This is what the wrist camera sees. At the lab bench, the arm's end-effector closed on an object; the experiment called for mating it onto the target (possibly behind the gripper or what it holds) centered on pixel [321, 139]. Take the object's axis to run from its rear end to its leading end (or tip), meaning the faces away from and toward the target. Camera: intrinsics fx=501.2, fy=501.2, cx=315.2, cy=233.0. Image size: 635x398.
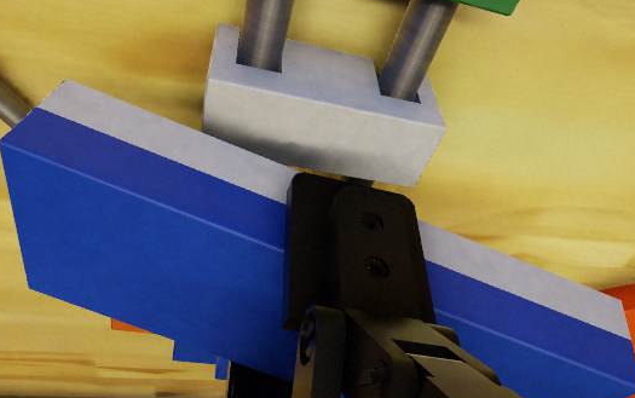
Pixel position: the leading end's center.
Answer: (324, 258)
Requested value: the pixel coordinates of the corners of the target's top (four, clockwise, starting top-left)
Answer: (204, 79), (448, 125), (415, 188), (197, 153)
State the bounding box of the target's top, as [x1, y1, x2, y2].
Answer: [197, 79, 448, 188]
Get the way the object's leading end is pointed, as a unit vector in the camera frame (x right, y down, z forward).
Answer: [0.21, -0.71, 0.67]
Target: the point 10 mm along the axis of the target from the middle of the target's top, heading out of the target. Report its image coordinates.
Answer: (322, 159)
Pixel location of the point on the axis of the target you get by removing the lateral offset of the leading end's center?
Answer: (327, 217)
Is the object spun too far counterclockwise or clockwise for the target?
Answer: Clockwise
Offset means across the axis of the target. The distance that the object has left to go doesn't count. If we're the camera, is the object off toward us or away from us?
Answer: away from us
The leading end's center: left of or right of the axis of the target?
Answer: Left
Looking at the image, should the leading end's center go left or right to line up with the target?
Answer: Right
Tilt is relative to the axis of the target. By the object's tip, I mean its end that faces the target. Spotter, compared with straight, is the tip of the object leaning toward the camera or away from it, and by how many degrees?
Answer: Away from the camera, 3°
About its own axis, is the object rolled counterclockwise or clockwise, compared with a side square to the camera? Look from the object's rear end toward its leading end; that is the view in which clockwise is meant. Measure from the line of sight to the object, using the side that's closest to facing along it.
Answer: Clockwise
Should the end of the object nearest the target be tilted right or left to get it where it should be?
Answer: left
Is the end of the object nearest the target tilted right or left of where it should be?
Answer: right
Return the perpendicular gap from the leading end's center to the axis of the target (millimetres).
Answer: 18.0
